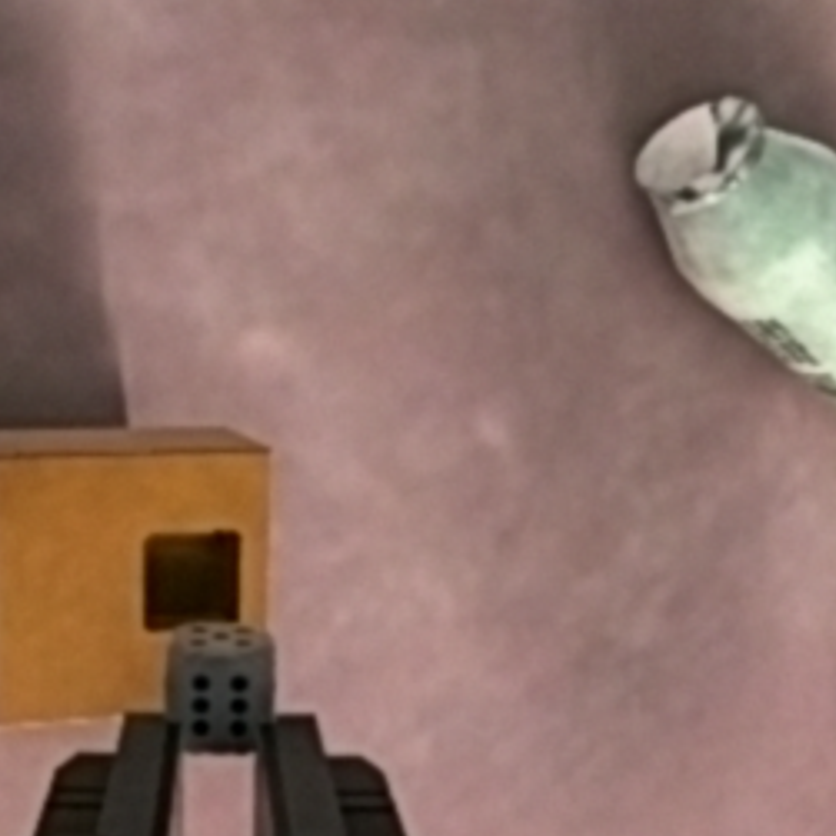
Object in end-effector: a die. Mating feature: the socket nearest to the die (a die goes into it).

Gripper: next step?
Swing the die's rear end 16 degrees right, pivoting on its leading end. Move the die 3.0 mm right and 4.9 mm up in the image. Then guide it straight in.

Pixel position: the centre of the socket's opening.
(192, 581)

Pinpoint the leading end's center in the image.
(220, 671)

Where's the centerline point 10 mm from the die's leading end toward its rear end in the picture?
(220, 698)

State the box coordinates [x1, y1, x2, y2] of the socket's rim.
[143, 530, 241, 632]

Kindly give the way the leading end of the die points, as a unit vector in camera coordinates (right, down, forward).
[-0.01, -0.25, 0.97]

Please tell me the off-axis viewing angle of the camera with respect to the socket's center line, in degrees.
20 degrees

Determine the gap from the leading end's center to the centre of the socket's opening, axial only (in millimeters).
24.9 mm

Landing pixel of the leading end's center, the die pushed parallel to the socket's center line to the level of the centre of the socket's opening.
(171, 617)

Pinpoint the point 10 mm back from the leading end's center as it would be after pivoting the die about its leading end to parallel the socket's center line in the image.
(244, 697)
